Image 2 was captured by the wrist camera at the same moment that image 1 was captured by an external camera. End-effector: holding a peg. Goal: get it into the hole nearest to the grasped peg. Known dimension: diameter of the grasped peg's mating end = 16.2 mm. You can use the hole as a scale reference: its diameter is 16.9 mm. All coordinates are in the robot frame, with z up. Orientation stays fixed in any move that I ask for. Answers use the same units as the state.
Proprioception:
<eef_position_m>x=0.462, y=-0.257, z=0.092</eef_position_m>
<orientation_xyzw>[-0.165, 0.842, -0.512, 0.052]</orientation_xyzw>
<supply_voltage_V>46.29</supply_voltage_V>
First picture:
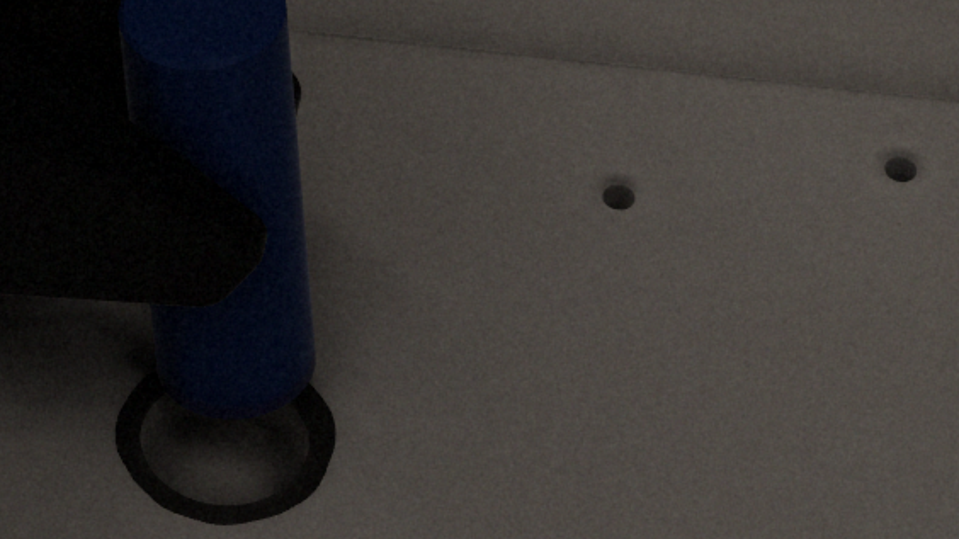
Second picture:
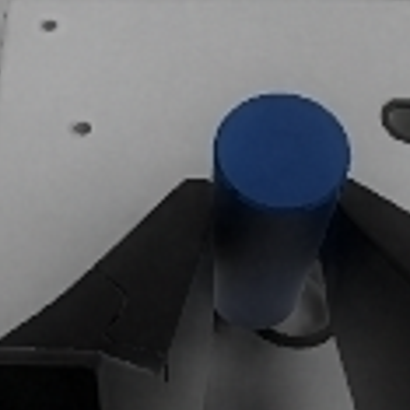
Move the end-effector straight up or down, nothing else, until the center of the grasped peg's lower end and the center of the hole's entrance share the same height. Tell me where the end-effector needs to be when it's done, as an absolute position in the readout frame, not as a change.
x=0.462, y=-0.257, z=0.089
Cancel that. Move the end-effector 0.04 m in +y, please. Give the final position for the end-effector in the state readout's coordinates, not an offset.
x=0.462, y=-0.217, z=0.092
